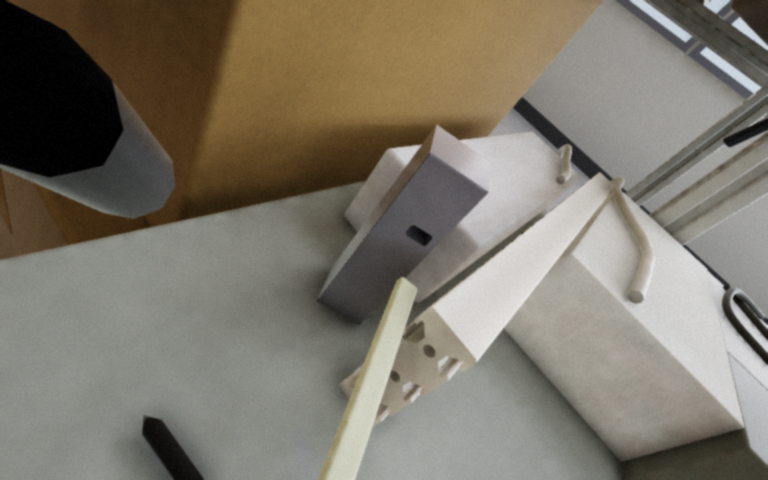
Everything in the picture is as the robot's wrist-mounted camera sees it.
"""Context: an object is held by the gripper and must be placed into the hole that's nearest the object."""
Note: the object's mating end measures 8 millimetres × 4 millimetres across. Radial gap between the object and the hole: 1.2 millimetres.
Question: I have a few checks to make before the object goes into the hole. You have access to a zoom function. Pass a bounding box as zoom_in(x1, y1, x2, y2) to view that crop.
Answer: zoom_in(300, 210, 480, 390)
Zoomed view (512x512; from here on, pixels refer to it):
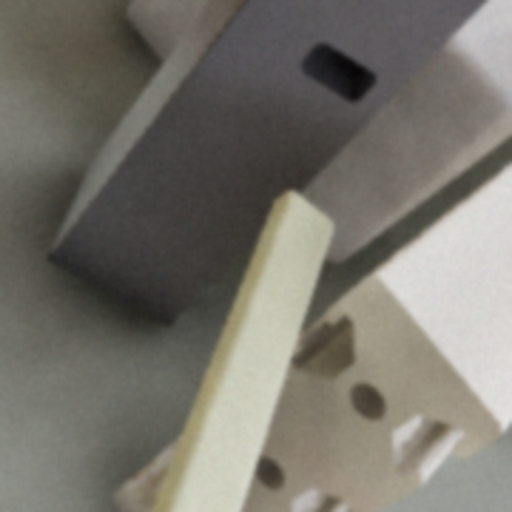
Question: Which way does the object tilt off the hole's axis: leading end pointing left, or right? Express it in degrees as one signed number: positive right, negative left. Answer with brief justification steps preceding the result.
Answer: Leading end at (305, 210)
30 mm back along its center line: (235, 403)
If it were straight, that would be at (264, 404)
The difference has a component of 28.6 px left
At about 9.29 px/mm, that's 28.6 / 9.29 = 3.1 mm
Its tail end leans asin(3.1 / 30) = 6° that way, so its leading end points right
Answer: +6
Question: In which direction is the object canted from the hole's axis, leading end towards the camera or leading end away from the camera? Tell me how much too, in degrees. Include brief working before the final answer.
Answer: If it were straight, the object would be seen about 45° from end-on
It's seen about 48° from end-on
Its tail end leans 48 - 45 = 3° away from the camera, so its leading end points towards the camera
Answer: 3° towards
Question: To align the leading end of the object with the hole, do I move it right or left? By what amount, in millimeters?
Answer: 0.5 mm right
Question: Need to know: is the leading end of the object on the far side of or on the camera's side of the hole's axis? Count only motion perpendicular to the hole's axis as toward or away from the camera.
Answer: Far side
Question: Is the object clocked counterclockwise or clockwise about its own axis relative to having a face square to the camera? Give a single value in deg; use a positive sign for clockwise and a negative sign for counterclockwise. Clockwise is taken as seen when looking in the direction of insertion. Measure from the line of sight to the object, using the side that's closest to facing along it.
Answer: +26
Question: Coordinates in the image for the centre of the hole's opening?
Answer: (338, 72)
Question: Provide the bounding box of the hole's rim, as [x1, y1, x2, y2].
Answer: [295, 39, 380, 104]
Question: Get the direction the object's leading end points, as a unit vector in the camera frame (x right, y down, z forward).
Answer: [0.30, -0.61, 0.73]
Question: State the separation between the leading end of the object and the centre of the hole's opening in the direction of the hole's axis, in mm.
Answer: 21.4
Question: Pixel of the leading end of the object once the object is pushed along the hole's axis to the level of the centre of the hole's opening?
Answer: (327, 108)
